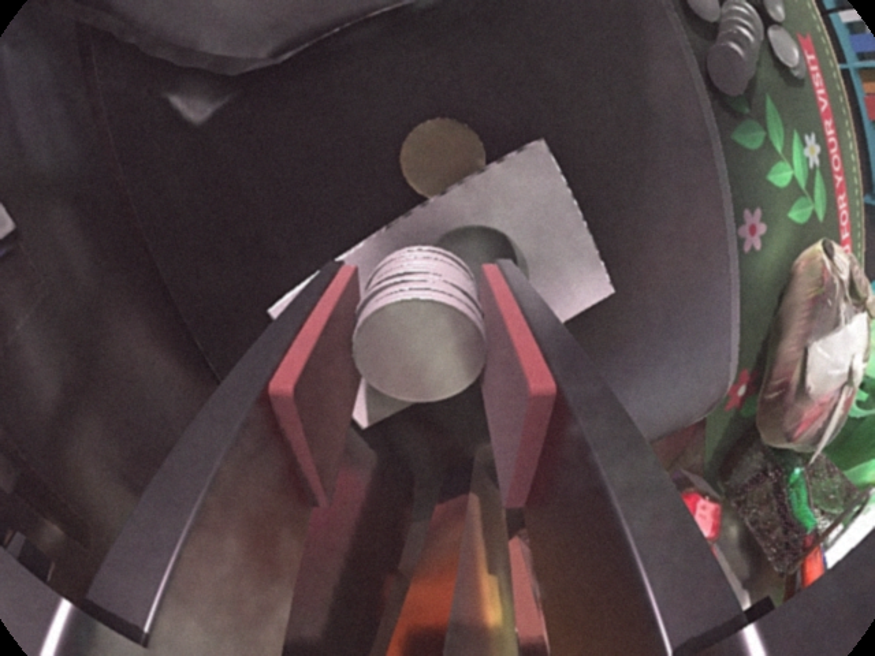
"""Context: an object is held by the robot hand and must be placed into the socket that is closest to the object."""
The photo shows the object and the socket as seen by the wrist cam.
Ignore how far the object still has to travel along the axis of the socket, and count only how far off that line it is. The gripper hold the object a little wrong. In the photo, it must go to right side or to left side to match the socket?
Right side

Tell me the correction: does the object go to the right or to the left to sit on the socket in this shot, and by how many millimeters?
To the right, 13.3 millimeters

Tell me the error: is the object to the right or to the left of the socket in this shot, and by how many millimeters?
To the left, 13.3 millimeters

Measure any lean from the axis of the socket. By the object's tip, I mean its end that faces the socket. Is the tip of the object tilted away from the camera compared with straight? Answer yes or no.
no

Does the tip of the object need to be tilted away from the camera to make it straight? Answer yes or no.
yes

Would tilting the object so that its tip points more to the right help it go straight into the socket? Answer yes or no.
no

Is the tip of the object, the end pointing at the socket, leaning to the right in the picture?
Yes

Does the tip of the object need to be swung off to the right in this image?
No.
